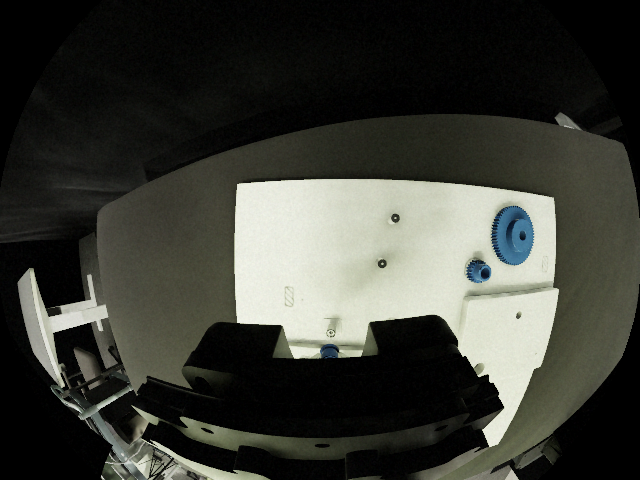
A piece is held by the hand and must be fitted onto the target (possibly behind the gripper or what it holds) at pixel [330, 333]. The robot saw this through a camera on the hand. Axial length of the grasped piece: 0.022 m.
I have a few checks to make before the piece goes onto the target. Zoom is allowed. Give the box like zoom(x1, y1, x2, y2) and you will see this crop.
zoom(280, 300, 380, 400)
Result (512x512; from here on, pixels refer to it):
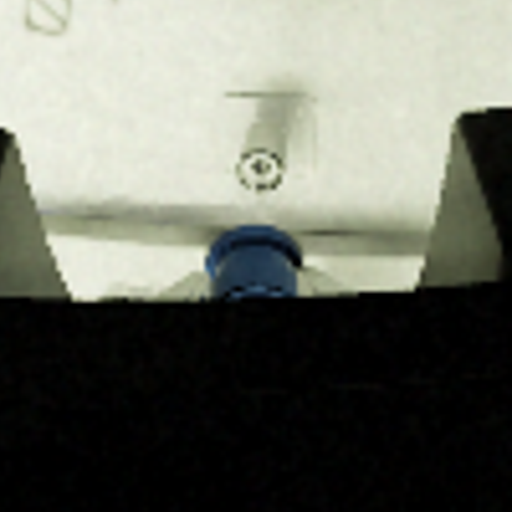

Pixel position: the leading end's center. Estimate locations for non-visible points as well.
(254, 261)

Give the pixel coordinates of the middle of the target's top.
(260, 172)

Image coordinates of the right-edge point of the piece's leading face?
(303, 266)

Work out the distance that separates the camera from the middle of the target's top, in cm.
20.5 cm

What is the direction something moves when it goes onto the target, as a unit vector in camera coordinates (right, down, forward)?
[0.13, 0.01, 0.99]

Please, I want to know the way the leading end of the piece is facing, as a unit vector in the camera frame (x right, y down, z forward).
[0.02, -0.13, 0.99]

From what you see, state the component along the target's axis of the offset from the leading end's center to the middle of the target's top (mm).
33.5 mm

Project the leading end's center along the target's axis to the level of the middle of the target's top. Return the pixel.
(272, 173)

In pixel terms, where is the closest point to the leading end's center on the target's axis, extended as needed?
(239, 259)

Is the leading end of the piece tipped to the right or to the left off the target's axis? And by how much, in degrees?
Left, 8 deg

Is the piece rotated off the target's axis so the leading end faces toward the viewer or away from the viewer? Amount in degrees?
Hard to tell from this view: somewhere between 19 deg toward and 9 deg away. A closer look or another angle would help.

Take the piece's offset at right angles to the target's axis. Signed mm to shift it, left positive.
2.1 mm
